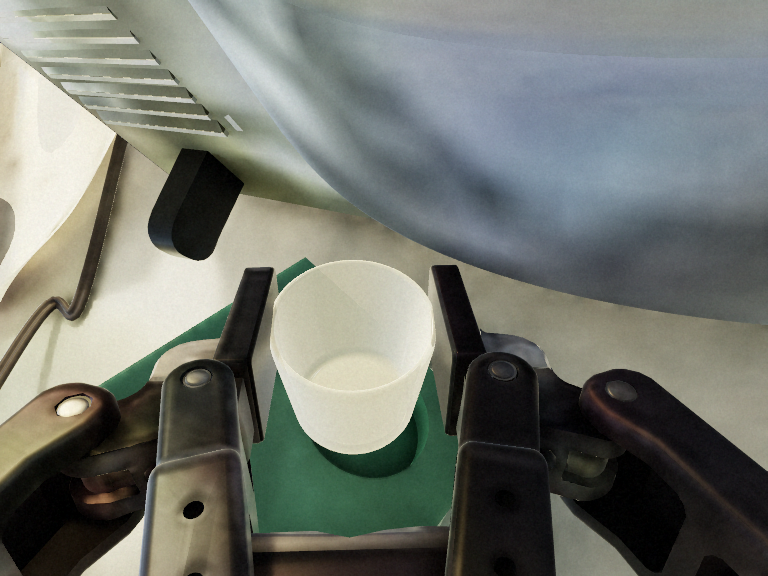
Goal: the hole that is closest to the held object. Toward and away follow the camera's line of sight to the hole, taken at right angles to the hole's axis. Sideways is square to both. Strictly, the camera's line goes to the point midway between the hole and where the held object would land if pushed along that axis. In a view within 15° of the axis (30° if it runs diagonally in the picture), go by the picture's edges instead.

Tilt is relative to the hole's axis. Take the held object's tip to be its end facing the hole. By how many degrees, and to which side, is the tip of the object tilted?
14° to the right

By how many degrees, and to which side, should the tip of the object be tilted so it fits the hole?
14° to the left

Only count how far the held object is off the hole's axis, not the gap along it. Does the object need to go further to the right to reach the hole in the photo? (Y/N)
Y

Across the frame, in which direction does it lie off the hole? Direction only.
left

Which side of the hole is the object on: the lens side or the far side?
the lens side
